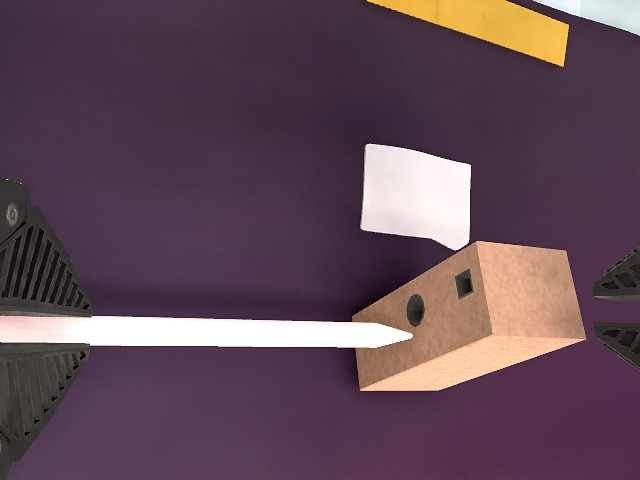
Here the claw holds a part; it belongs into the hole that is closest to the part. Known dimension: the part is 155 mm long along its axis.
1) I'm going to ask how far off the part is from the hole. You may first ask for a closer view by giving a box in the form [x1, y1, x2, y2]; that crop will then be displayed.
[340, 280, 460, 400]
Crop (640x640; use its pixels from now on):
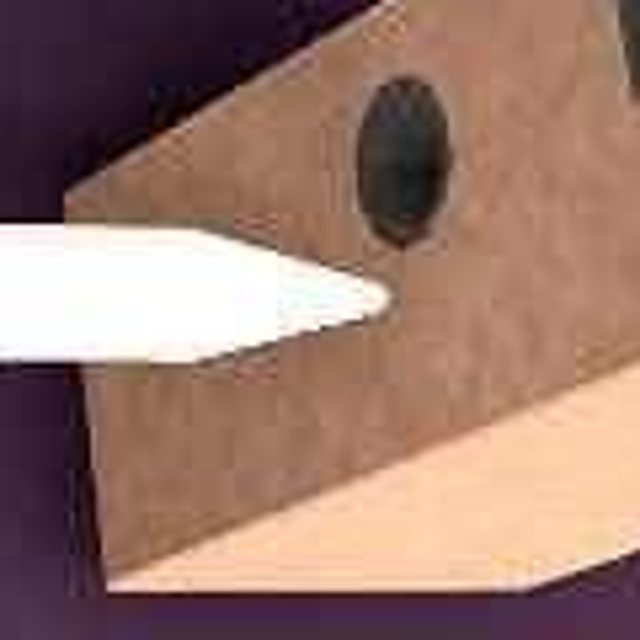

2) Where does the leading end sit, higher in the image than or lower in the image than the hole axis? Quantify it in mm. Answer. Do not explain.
Lower, 9 mm

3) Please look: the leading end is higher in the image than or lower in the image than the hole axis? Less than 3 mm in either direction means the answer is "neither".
Lower

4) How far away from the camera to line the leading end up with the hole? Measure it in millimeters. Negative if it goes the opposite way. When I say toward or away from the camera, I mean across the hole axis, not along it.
1

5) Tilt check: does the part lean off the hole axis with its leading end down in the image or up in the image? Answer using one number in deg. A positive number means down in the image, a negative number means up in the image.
-1

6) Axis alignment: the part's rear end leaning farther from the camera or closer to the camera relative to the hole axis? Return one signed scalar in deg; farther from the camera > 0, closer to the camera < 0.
1

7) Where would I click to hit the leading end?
[385, 297]

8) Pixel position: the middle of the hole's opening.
[402, 161]

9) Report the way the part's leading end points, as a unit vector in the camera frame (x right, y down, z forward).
[0.90, 0.07, 0.42]

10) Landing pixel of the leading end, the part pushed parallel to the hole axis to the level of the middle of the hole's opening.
[403, 298]

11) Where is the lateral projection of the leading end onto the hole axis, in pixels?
[384, 160]
